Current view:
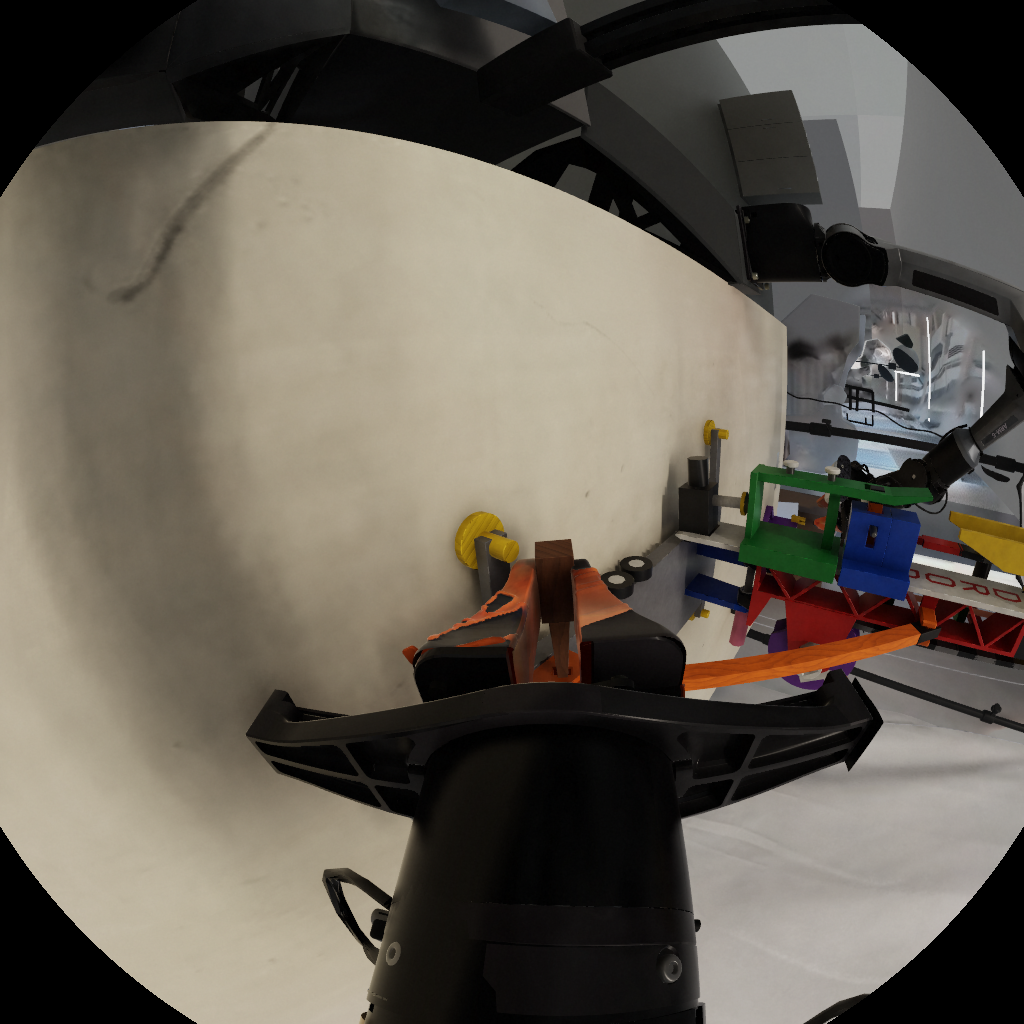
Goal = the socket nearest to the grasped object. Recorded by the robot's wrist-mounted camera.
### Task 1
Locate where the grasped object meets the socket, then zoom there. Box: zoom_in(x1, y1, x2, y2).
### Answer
zoom_in(530, 590, 630, 690)
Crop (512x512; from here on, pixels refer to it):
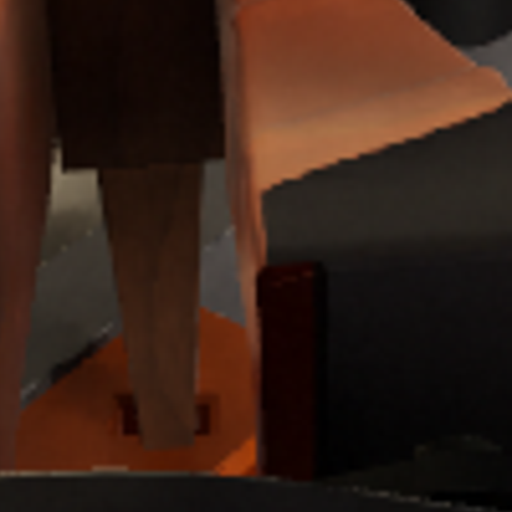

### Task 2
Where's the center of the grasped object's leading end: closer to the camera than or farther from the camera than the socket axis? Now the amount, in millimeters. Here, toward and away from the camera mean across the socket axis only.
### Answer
4.1 mm closer

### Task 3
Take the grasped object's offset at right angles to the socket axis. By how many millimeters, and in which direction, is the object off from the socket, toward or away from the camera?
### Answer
4.1 mm toward the camera
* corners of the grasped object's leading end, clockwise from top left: (140, 420), (193, 416), (195, 448), (141, 452)

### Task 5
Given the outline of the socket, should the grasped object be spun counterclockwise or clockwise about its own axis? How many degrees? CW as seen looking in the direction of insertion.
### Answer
Hard to tell from this view: somewhere between 28° clockwise and 3° counterclockwise. A closer look or another angle would help.

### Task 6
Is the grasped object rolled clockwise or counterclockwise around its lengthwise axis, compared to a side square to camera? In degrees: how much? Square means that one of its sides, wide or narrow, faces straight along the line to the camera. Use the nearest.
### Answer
Can't tell exactly from this view: somewhere between 9° clockwise and 22° counterclockwise. I'd look again from closer, or from another side.
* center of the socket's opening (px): (165, 414)
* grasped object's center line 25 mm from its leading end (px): (155, 248)
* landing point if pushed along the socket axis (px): (168, 443)

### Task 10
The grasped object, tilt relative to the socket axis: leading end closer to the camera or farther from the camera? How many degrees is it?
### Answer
7° farther

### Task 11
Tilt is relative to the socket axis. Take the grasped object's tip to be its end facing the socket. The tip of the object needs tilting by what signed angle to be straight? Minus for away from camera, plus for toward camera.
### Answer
+7°
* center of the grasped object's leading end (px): (167, 434)
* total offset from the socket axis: 4.1 mm
